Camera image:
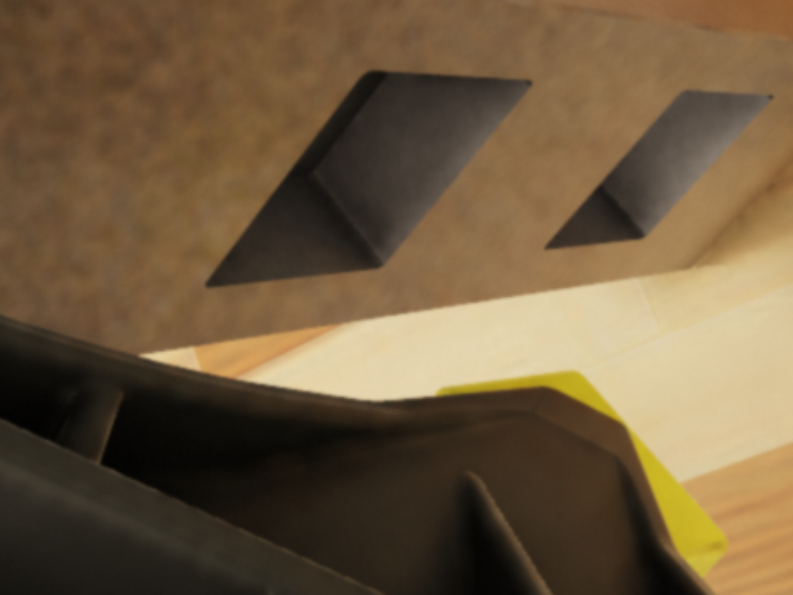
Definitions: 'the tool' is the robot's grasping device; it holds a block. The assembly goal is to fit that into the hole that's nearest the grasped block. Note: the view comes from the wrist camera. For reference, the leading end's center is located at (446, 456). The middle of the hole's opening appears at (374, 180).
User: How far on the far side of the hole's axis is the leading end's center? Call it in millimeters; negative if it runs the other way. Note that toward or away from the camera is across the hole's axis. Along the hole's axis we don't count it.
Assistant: 13
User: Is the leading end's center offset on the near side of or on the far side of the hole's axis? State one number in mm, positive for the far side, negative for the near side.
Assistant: 13
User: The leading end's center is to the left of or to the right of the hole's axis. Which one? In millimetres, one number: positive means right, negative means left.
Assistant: -14
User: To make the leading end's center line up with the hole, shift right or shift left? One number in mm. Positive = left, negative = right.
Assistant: -14
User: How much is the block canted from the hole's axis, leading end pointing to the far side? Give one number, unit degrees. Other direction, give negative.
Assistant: 8
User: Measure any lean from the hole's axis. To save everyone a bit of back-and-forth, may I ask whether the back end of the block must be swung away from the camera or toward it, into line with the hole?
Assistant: Away
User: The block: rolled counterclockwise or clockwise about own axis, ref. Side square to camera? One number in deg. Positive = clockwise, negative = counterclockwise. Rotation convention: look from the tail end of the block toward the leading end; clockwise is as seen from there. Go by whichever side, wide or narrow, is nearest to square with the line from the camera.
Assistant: -34
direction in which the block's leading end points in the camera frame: [-0.57, -0.66, 0.49]
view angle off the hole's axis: 66 deg
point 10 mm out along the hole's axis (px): (422, 240)
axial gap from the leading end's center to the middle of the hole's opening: 29 mm
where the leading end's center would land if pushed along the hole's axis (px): (313, 280)
